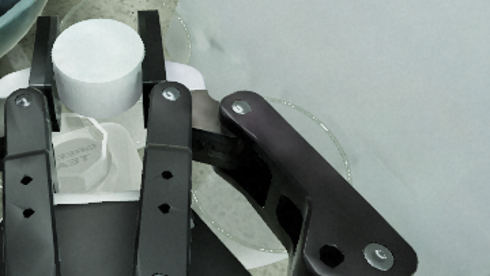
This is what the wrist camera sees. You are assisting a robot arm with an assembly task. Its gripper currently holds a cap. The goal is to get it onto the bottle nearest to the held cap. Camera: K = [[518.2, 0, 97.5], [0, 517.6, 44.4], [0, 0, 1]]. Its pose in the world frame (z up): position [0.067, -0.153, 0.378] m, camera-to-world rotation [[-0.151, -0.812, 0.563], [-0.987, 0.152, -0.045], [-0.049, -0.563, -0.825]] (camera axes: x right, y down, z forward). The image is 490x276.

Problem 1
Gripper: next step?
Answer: Swing the cap's top 12 degrees nearer to the camera, pivoting on its lower end. Move the cap 12.5 mm to the left and 15.5 mm nearer to the camera. Then push it straight on.
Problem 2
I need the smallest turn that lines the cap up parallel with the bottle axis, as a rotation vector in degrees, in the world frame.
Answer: [-1, -12, 0]
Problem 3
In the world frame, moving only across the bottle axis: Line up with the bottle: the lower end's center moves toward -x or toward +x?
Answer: -x
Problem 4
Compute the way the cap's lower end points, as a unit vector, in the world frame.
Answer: [-0.20, 0.02, -0.98]
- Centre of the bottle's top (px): (72, 143)
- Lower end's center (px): (100, 83)
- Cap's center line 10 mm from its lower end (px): (98, 63)
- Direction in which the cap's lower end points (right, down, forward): [0.05, 0.72, 0.69]
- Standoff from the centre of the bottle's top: 11.2 mm
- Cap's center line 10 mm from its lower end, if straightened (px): (98, 68)
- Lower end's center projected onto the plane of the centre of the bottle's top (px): (101, 99)
